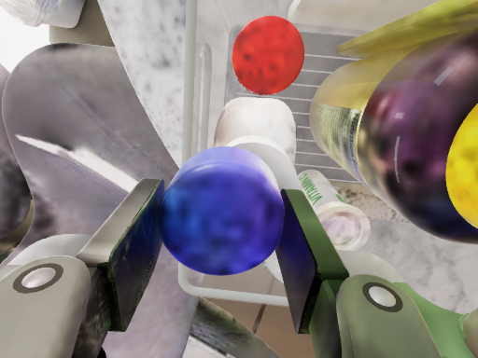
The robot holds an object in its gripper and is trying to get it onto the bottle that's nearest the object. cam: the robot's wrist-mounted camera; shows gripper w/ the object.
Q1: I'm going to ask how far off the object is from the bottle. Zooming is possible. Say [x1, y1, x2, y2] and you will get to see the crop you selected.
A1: [110, 90, 350, 330]
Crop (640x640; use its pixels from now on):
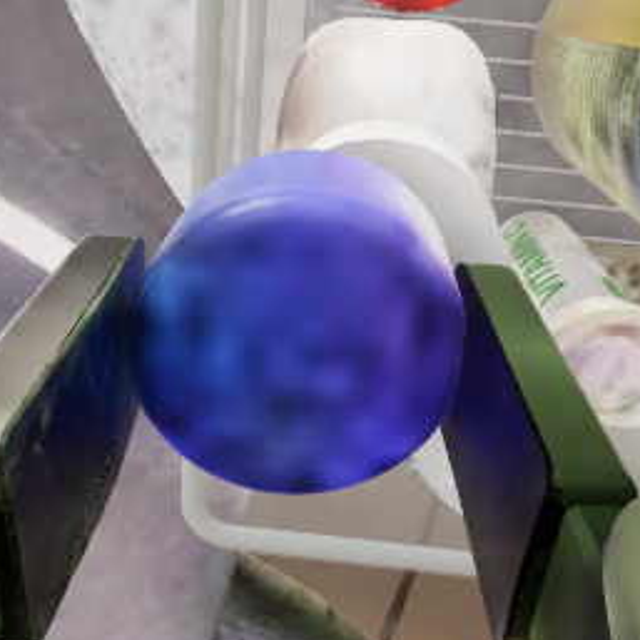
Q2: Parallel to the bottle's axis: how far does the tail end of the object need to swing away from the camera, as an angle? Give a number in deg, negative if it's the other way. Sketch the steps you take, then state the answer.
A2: If it were straight, the object would be seen about 24° from end-on
It's seen about 29° from end-on
Its tail end leans 29 - 24 = 5° further from the camera, so its leading end points nearer to the camera
=> -5
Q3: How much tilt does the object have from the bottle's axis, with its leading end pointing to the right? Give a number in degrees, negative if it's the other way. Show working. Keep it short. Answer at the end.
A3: Leading end at (305, 292)
10 mm back along its center line: (301, 332)
If it were straight, that would be at (296, 325)
The difference has a component of 5.5 px to the right
At about 8.37 px/mm, that's 5.5 / 8.37 = 0.7 mm
Its tail end leans asin(0.7 / 10) = 4° that way, so its leading end points to the left
=> -4
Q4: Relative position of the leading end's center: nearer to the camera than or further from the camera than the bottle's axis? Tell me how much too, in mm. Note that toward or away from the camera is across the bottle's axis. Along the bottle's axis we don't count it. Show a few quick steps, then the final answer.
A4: Leading end at (305, 292), bottle at (375, 268)
Gap along the axis ≈ 5.2 mm
Pushed straight on, it lands at (308, 277)
Its miss has a component of 17.9 px further from the camera
Scale that way ≈ 6.67 px/mm
Offset = 17.9 / 6.67 = 2.7 mm
=> Further, 2.7 mm
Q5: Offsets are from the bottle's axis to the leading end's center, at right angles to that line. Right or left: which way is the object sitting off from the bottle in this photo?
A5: left
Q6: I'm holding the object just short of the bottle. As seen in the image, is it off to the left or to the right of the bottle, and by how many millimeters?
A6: To the left, 9.1 mm
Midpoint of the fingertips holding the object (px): (302, 314)
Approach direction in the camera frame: [0.05, -0.32, 0.95]
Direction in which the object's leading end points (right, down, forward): [-0.01, -0.41, 0.91]
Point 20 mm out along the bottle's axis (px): (374, 334)
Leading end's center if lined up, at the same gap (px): (375, 283)
